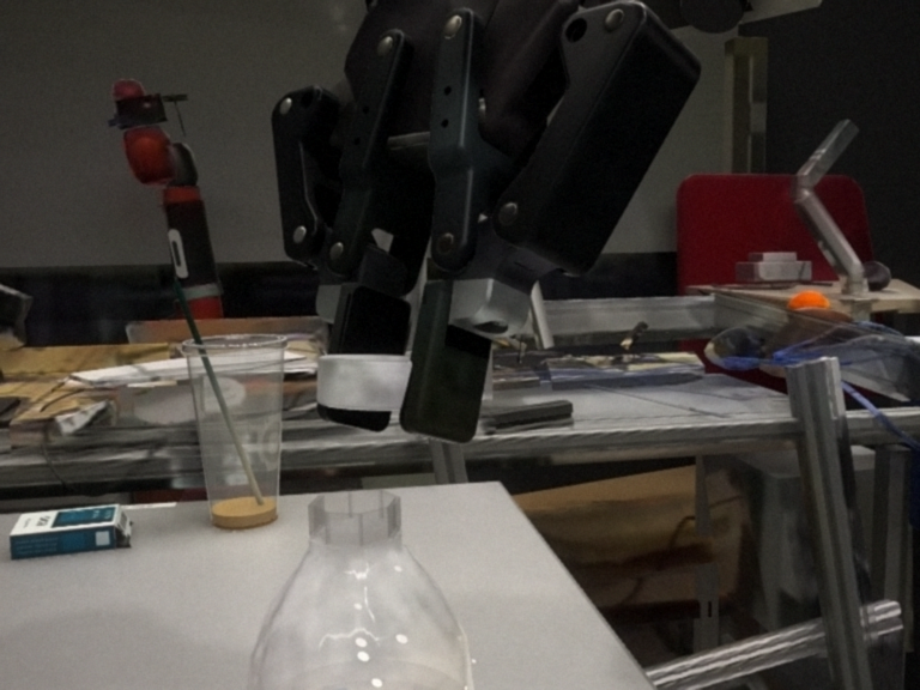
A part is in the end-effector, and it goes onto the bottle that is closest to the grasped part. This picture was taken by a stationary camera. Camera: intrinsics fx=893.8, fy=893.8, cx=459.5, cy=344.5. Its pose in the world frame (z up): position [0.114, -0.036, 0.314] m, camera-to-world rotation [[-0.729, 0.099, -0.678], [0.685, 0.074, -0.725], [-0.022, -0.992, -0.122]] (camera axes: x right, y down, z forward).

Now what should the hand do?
Tilt the part's top 4 degrees left and 5 degrees closer to the camera, pivoting on its lower end. Move the part 6.4 mm left and 6.5 mm farther from the camera. Then slide it straight on.

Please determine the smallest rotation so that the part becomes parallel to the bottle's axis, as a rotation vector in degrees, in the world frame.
[-2, 6, 0]

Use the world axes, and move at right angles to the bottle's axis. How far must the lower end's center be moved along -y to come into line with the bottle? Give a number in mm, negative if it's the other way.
9.0

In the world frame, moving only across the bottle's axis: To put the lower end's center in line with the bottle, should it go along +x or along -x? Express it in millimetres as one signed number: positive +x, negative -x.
1.2

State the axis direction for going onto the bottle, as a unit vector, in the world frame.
[0.00, 0.00, -1.00]

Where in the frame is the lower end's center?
(375, 404)

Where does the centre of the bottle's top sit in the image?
(354, 500)

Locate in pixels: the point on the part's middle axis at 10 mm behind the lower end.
(376, 365)

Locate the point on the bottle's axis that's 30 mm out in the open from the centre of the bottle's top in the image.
(350, 388)

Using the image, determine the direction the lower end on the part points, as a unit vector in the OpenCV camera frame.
[-0.03, 1.00, 0.03]

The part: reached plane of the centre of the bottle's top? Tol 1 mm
No

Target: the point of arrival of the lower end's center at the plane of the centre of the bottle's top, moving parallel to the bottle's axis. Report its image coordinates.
(379, 506)

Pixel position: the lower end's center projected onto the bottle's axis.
(350, 401)

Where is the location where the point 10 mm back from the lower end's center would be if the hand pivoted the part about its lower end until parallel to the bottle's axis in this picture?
(374, 365)

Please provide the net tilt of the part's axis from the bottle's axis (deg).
6 degrees
